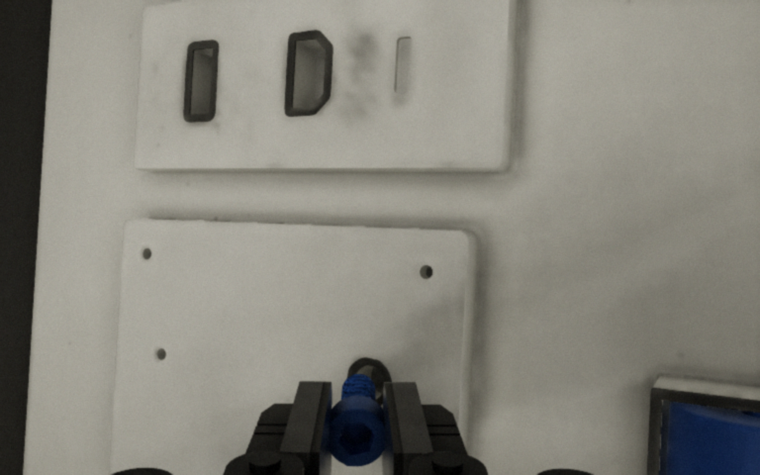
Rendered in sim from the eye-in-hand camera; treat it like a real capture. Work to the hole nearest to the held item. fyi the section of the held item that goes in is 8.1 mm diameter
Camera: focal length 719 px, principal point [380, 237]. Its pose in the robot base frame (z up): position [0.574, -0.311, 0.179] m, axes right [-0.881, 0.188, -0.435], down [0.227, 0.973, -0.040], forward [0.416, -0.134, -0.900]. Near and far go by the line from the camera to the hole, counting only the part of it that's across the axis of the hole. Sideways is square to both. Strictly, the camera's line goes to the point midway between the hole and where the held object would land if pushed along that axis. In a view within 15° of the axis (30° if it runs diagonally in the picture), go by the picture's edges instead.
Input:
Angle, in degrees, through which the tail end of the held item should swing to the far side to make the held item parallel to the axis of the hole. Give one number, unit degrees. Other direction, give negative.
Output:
23

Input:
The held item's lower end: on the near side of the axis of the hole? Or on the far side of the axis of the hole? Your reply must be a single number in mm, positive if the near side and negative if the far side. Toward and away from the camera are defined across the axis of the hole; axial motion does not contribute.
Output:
0.2

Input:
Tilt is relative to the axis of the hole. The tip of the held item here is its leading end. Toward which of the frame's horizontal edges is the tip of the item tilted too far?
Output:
Toward the top edge

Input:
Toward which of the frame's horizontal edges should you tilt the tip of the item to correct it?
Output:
Toward the bottom edge

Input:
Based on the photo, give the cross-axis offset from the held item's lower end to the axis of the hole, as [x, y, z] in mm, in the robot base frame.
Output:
[0.3, -0.6, 0.0]

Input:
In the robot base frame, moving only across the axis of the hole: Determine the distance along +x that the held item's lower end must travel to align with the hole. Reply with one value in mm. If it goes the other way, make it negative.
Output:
0.3

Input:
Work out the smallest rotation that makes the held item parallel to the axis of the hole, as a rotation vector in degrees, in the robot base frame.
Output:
[17, 24, 0]

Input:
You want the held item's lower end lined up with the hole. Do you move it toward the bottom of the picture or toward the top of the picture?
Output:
Up

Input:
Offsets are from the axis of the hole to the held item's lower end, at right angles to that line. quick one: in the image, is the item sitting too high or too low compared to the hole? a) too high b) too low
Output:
b

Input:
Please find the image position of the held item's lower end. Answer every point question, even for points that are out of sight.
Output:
[358, 388]

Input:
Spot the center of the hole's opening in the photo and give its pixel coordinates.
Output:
[368, 383]

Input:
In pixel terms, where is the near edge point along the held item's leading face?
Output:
[373, 381]

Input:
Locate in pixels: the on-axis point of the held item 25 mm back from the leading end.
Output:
[358, 431]

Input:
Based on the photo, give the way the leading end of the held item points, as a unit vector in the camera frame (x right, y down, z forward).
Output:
[-0.03, -0.15, 0.99]

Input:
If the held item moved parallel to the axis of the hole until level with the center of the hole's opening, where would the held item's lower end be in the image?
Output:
[370, 385]

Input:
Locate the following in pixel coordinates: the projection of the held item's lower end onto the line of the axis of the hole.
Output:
[357, 386]
